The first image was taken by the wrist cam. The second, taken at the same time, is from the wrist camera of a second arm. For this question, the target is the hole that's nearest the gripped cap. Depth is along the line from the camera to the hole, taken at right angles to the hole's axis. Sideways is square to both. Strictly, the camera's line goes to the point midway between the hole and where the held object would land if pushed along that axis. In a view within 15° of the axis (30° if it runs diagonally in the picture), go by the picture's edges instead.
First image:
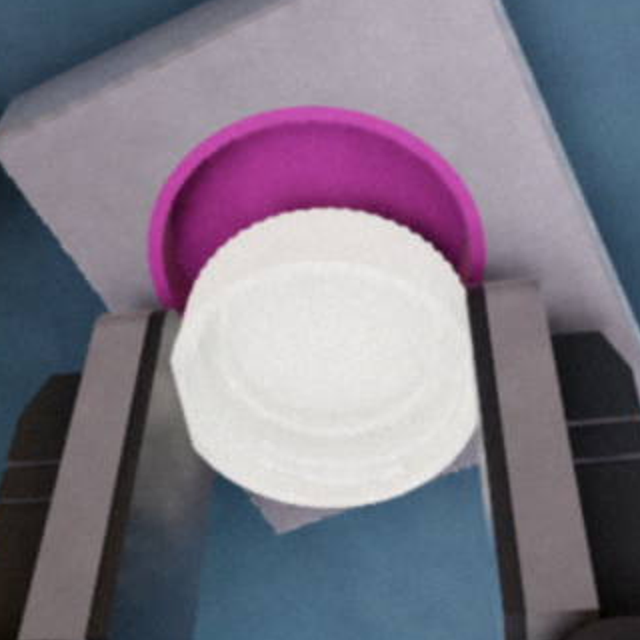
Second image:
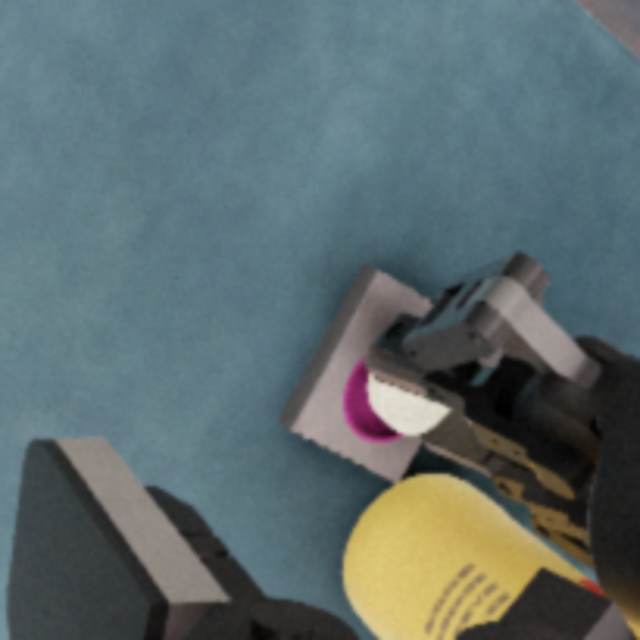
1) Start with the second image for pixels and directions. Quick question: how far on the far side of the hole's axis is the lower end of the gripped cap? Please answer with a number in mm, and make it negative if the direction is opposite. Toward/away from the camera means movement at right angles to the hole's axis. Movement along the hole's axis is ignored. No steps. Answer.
1.1
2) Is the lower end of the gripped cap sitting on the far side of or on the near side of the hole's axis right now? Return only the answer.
far side
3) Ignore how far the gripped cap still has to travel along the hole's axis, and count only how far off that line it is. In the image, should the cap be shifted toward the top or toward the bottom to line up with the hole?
Toward the bottom
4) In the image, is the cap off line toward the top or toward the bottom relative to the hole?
Toward the top
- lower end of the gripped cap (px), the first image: (330, 328)
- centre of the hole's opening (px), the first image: (316, 263)
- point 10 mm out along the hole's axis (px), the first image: (313, 320)
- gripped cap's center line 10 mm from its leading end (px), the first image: (326, 389)
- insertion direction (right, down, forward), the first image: [0.00, -0.60, 0.80]
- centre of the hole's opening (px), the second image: (388, 393)
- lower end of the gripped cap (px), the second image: (405, 379)
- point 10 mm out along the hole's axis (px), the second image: (402, 403)
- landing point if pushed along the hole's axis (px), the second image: (402, 377)
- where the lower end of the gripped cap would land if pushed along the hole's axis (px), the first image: (330, 317)
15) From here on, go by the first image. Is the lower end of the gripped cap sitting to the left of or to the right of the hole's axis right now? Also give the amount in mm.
1.7 mm right
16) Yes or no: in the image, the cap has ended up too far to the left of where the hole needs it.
No
